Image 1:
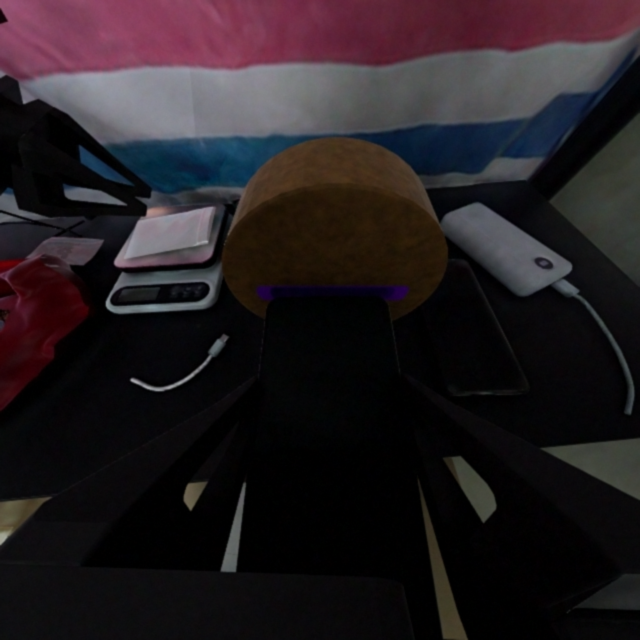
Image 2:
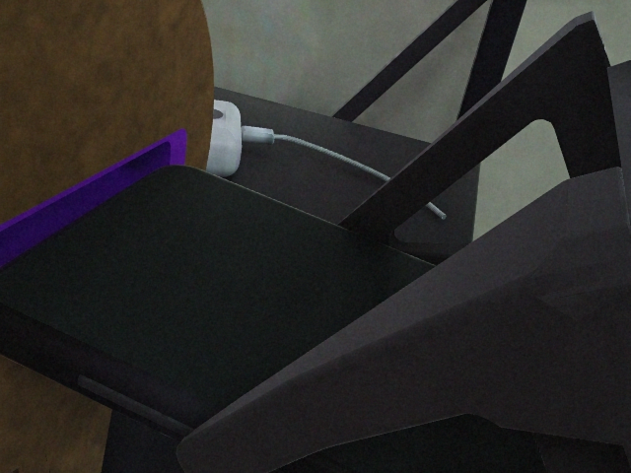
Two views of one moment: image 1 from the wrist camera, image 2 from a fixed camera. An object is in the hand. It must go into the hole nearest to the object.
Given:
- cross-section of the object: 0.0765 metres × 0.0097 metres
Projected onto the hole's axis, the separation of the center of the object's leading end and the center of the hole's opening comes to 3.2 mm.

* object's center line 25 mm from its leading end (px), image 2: (181, 269)
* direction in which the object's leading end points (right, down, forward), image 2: [-0.91, -0.38, 0.16]
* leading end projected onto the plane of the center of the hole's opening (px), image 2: (69, 221)
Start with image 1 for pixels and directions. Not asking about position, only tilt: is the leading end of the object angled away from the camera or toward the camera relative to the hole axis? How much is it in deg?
toward, 5 degrees
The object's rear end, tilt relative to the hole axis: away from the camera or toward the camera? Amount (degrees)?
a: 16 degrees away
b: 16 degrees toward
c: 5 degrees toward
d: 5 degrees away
d
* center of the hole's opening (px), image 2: (78, 214)
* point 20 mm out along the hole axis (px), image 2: (155, 242)
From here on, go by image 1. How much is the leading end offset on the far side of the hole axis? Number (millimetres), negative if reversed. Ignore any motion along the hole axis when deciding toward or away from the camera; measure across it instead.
0.5
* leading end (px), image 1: (326, 298)
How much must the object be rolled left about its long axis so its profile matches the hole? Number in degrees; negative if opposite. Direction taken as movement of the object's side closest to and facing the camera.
0
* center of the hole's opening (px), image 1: (331, 293)
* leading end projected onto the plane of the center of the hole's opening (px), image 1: (326, 294)
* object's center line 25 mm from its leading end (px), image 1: (327, 335)
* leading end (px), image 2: (81, 226)
